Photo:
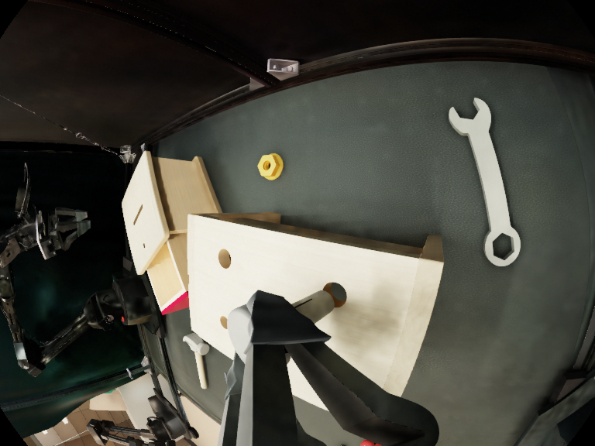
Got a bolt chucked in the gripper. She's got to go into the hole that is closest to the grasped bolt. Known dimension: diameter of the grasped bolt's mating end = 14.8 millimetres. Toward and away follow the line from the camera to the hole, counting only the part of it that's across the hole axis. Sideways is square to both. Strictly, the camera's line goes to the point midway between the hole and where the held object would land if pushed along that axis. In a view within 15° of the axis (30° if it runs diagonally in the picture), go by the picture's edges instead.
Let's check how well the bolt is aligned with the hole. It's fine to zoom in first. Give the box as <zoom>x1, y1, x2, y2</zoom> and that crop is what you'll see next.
<zoom>260, 250, 360, 350</zoom>
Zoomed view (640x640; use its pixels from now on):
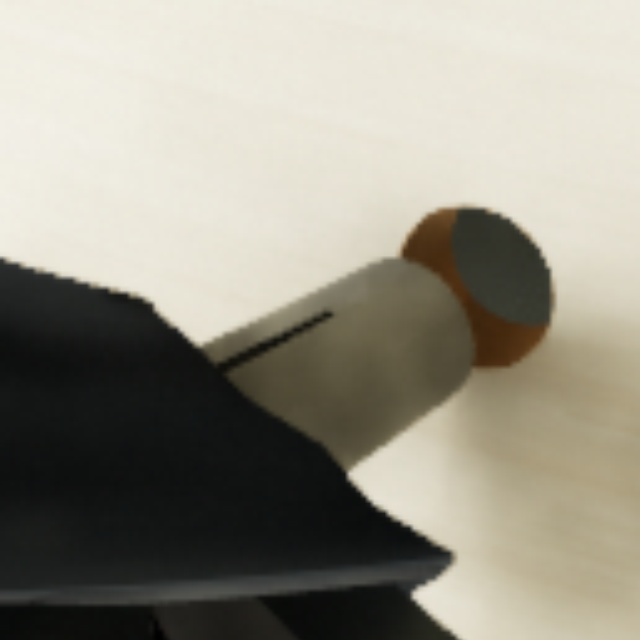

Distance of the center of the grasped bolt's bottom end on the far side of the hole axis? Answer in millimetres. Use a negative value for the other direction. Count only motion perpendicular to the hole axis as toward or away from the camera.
6

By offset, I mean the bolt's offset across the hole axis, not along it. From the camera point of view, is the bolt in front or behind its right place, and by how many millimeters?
Behind, 6 mm

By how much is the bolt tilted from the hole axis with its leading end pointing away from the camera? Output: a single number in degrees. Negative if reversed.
-11

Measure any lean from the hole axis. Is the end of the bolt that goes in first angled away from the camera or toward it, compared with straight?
toward
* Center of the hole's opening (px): (473, 288)
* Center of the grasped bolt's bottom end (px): (410, 330)
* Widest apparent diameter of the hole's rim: 169 px
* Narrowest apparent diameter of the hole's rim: 148 px
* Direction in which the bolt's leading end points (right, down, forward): [0.68, -0.13, 0.72]
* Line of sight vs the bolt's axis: 45°
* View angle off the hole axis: 31°
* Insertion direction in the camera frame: [0.54, -0.05, 0.84]
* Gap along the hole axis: 3 mm
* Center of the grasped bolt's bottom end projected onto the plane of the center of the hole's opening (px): (425, 319)
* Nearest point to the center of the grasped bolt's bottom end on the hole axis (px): (459, 299)
